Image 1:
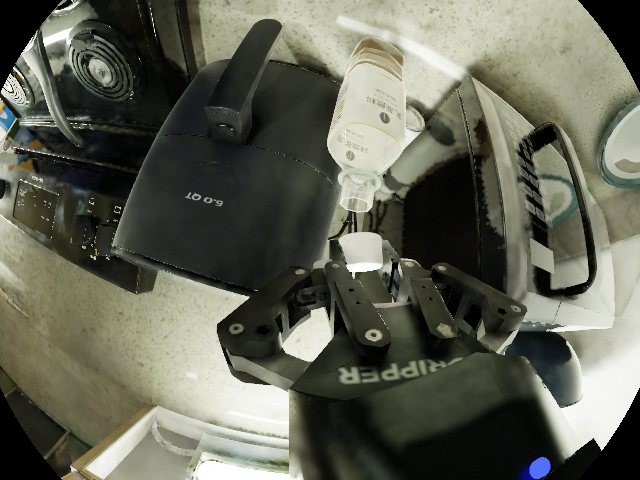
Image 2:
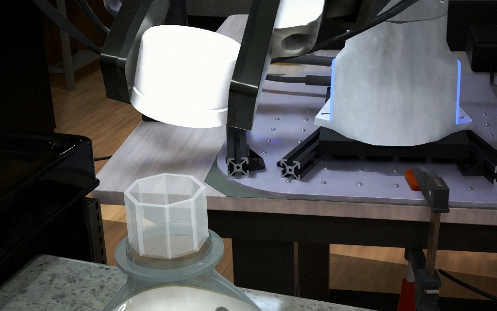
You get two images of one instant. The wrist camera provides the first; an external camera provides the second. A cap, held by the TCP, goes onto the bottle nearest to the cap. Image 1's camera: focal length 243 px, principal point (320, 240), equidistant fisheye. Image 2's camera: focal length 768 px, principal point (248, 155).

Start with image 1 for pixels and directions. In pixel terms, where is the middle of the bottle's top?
(355, 205)

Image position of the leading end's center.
(359, 239)

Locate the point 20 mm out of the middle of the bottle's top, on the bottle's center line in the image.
(351, 230)

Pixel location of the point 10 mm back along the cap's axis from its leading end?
(360, 253)

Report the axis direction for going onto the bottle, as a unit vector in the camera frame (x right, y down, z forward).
[0.20, -0.93, 0.29]

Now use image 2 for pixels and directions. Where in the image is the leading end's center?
(182, 107)

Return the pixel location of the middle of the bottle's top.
(164, 189)

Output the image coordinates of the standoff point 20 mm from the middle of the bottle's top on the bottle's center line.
(159, 125)

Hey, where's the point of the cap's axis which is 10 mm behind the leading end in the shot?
(188, 73)

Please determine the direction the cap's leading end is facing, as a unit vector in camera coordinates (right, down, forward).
[-0.19, 0.90, 0.39]

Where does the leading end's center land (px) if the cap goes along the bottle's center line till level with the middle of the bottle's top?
(188, 188)

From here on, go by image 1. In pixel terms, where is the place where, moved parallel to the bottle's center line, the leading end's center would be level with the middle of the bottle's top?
(365, 206)

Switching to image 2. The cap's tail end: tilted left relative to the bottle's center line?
no

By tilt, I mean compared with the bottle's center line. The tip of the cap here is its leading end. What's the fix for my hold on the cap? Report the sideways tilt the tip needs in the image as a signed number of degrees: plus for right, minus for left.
12°

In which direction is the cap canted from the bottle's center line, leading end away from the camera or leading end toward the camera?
away

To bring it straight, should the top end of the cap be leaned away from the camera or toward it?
Lean it 2 degrees away from the camera.
